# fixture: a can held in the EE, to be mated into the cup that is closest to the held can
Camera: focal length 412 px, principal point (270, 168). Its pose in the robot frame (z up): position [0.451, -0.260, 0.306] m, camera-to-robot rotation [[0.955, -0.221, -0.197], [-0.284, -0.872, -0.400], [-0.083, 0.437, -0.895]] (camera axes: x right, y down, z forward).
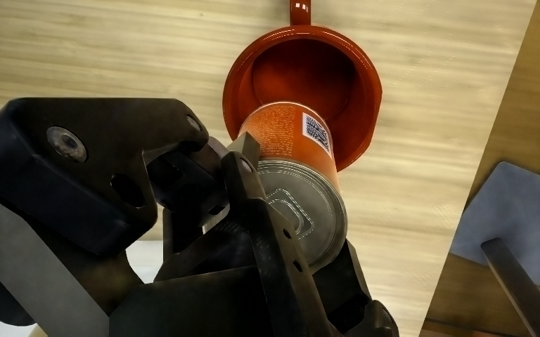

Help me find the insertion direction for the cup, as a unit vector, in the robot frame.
[0.00, 0.00, -1.00]

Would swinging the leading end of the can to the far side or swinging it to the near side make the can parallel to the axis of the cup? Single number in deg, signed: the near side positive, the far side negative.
3

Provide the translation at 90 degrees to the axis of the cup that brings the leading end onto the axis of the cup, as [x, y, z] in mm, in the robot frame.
[13.1, 13.9, 0.0]

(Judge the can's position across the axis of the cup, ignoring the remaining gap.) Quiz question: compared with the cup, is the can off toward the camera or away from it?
Away from it

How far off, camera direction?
17.6 mm too far from the camera.

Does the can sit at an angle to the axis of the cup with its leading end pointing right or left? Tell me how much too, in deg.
0°

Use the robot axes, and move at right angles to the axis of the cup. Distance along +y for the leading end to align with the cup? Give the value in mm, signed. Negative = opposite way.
13.9
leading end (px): (284, 147)
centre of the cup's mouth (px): (301, 110)
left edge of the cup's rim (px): (229, 103)
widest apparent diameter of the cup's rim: 146 px
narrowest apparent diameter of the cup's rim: 139 px
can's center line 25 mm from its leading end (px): (282, 164)
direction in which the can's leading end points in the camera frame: [0.07, -0.39, 0.92]
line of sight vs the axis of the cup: 18°
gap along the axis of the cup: 14.4 mm
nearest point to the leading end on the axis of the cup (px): (300, 118)
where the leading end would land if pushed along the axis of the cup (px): (285, 137)
